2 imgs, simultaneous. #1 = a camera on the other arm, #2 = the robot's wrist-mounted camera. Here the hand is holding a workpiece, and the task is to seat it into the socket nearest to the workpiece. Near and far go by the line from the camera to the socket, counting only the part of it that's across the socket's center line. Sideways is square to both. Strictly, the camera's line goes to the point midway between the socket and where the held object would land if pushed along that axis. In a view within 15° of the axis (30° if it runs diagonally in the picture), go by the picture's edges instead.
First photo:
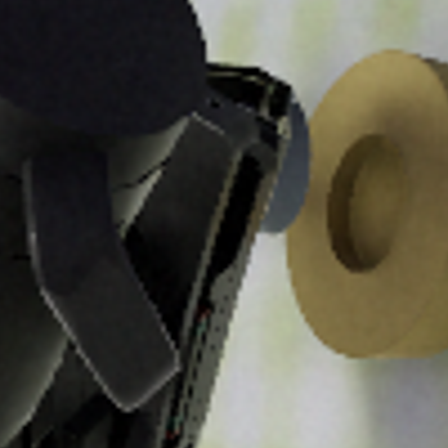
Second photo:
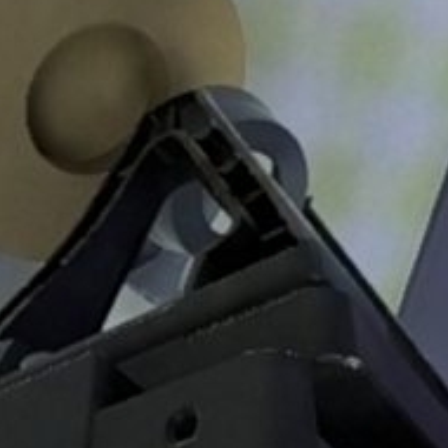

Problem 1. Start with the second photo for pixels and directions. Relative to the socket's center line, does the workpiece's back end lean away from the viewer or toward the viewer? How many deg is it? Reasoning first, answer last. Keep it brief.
Leading end at [206, 168]
10 mm back along its center line: [230, 185]
If it were straight, that would be at [234, 187]
The difference has a component of 4.3 px toward the viewer
At about 3.72 px/mm, that's 4.3 / 3.72 = 1.2 mm
Its back end leans asin(1.2 / 10) = 7° that way, so its leading end points away from the viewer
So: toward, 7 degrees
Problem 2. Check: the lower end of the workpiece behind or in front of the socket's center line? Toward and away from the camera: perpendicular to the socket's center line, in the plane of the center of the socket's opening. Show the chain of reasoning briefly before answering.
The second photo: leading end at [206, 168], socket at [101, 100]
The first photo: leading end at [275, 162], socket at [365, 202]
Let g be the gap along the axis, d the offset away from the second photo's camera, and s the offset downward in the second photo
s ≈ -0.1 mm
In the second photo it looks 25.7 mm out along the axis: 0.55 g + 0.84 d = 25.7
In the first photo it looks 27.2 mm out along the axis: 0.78 g - 0.16 d - 0.6 s = 27.2
Solving: g = 36.2 mm, d = 6.9 mm
So: behind
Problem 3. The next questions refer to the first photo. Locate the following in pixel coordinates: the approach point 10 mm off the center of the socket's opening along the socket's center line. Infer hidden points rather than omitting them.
[339, 199]
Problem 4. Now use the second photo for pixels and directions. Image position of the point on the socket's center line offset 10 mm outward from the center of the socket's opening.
[121, 113]
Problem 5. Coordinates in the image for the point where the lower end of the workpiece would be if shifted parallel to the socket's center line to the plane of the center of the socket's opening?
[122, 113]
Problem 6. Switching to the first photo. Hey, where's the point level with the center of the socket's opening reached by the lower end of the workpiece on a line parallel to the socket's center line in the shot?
[372, 177]
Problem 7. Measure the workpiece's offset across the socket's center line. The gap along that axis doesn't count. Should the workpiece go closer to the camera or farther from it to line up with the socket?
Farther
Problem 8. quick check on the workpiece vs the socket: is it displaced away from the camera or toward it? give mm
toward the camera, 1.6 mm
